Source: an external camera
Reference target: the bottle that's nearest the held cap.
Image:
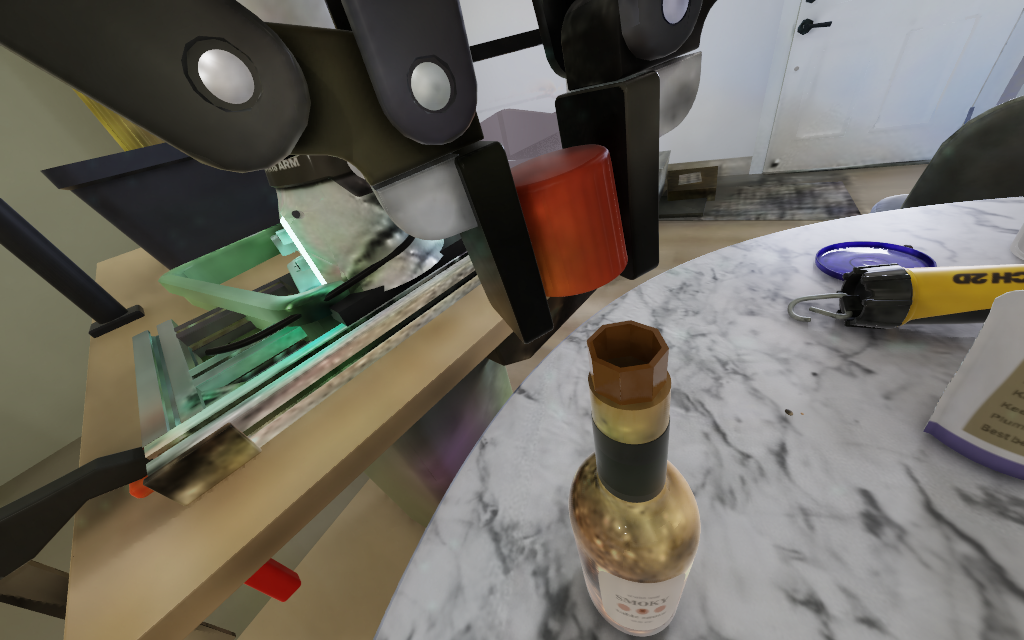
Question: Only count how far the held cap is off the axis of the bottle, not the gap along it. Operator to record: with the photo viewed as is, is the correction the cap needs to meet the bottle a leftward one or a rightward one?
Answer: Rightward
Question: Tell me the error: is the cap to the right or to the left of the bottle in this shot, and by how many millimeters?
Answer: To the left, 10.6 millimeters
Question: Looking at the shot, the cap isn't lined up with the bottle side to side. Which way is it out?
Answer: Left
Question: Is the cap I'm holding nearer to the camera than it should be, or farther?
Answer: It's farther than it should be.
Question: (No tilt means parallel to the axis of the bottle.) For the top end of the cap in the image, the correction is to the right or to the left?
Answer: right
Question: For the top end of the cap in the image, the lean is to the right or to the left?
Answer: left
